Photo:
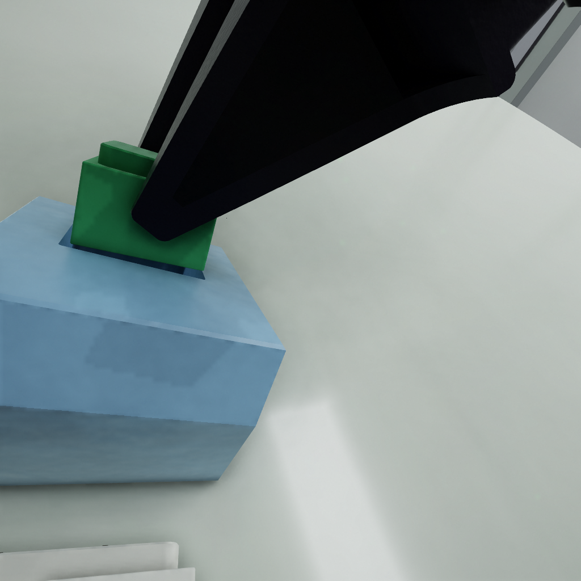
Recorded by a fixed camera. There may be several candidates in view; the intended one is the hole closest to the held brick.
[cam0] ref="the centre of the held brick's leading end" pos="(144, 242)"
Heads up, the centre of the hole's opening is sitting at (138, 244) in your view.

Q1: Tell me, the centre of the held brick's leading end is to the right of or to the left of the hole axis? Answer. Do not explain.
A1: Right

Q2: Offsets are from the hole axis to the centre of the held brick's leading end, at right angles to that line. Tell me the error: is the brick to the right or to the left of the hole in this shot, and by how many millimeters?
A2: To the right, 1.3 millimeters

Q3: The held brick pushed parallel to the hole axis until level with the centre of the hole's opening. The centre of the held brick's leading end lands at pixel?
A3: (142, 247)

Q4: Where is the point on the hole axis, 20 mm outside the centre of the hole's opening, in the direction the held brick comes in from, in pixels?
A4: (156, 176)

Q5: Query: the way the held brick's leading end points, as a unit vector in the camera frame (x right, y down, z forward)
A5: [-0.30, 0.91, 0.28]

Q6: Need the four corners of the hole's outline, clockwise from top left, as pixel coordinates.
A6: (79, 214), (191, 245), (205, 280), (57, 244)

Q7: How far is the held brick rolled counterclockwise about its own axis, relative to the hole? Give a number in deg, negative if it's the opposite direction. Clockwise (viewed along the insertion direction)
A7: -3

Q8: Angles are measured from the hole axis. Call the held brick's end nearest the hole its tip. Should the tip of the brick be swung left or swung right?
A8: It should be swung left.

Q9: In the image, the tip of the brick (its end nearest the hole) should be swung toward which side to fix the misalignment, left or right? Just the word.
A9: left
